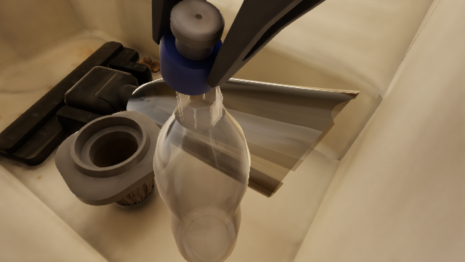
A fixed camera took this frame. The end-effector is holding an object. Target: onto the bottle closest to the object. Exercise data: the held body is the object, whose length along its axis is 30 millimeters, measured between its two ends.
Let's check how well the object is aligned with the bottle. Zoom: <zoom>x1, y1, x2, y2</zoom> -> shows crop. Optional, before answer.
<zoom>120, 0, 320, 200</zoom>
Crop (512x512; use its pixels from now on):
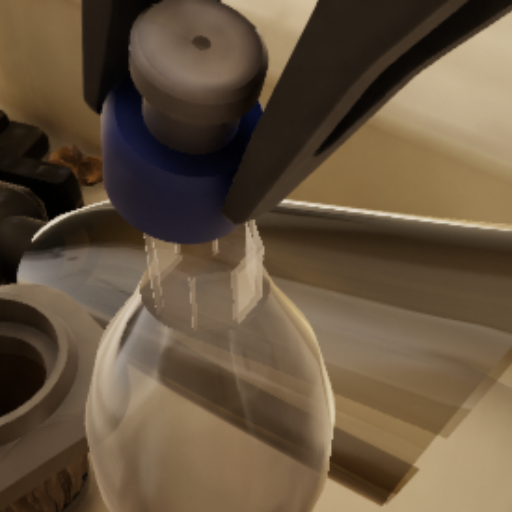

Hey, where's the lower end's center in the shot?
(182, 176)

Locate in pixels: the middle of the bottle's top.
(203, 239)

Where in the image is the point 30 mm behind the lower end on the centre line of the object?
(201, 42)

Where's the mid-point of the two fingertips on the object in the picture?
(178, 161)

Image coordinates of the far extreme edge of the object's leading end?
(181, 115)

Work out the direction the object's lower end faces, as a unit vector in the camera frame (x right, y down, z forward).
[-0.23, 0.37, 0.90]

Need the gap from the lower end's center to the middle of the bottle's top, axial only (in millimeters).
8 mm

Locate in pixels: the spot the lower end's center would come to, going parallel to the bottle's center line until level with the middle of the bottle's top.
(185, 212)

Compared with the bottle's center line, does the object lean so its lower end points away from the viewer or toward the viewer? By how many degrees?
away, 19°

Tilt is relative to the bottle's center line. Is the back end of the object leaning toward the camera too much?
Yes

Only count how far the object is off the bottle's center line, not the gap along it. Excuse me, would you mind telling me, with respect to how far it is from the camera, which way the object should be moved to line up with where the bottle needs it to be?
Nearer the camera

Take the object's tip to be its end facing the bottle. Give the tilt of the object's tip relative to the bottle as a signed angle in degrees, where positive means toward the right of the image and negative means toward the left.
-8°

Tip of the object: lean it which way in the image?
Right

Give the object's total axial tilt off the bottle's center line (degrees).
20°
